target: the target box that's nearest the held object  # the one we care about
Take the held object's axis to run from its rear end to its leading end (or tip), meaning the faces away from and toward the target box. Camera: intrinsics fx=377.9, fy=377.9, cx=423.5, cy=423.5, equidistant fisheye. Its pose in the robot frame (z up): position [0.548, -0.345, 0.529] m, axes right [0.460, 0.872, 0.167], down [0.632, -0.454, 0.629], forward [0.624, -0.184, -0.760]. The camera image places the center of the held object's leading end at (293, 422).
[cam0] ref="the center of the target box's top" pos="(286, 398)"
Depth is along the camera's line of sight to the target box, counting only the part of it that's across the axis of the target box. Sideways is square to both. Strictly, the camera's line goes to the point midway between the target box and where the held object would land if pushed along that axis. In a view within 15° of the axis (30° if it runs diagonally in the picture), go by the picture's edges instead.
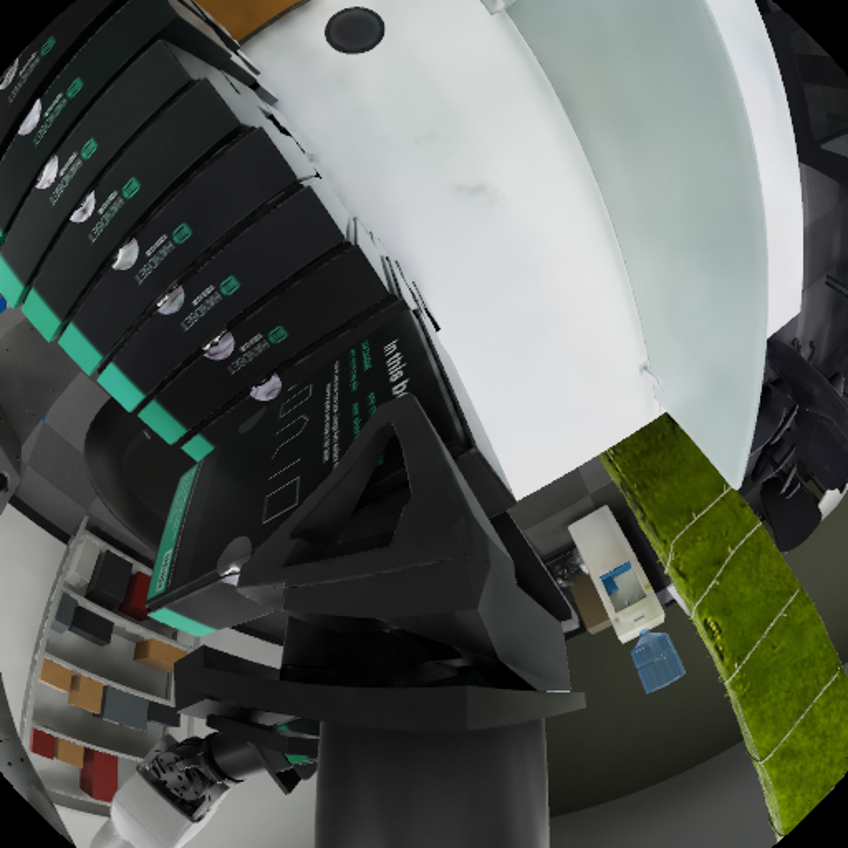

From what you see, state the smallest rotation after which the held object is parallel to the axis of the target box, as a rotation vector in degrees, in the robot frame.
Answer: [0, 0, 0]

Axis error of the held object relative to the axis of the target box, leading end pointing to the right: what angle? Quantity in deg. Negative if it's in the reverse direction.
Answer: -1

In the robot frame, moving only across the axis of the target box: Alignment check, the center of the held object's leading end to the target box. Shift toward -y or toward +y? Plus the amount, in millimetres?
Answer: -y, 6.4 mm

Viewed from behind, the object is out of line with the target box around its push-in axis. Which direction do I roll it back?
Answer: Clockwise

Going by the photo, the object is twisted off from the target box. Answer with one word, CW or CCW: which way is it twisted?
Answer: CCW

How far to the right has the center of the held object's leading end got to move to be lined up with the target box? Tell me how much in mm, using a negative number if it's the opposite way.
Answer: -7.2

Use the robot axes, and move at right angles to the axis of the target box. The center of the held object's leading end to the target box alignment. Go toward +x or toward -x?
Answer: -x

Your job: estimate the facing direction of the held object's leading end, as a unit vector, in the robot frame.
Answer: [-0.01, -0.01, -1.00]

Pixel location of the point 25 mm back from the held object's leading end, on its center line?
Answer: (289, 450)

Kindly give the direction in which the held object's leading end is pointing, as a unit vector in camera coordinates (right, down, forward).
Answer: [-0.18, -0.63, 0.76]

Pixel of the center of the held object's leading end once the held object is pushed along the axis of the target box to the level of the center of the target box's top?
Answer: (297, 398)

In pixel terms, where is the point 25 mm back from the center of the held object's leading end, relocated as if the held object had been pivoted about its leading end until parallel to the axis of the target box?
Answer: (288, 450)
